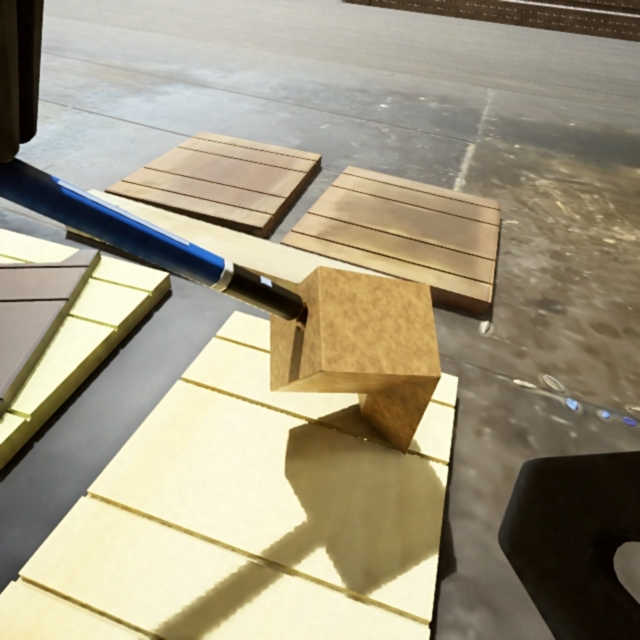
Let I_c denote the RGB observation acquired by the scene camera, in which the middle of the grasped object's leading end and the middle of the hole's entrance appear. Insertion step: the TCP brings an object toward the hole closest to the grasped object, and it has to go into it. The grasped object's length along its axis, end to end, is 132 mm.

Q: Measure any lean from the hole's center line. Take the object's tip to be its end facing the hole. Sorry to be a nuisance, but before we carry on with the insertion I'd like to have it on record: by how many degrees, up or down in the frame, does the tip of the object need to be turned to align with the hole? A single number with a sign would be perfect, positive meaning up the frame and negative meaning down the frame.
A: +16°
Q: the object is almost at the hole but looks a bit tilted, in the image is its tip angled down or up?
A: its tip is angled down.
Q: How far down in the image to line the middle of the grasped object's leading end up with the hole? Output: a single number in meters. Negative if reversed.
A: 0.0018
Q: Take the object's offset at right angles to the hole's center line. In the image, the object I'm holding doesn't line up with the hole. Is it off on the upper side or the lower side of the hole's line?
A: upper
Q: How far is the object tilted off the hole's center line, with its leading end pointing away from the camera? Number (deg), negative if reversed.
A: 8
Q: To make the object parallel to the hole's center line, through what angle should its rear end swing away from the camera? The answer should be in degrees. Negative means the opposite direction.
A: 8
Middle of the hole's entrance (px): x=301, y=316
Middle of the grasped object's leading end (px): x=298, y=310
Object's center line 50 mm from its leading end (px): x=115, y=226
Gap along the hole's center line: 0.0010 m
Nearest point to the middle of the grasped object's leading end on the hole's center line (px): x=298, y=316
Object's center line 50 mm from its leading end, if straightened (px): x=98, y=286
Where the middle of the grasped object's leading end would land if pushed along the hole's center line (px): x=301, y=310
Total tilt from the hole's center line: 18°
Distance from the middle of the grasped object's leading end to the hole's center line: 0.0018 m
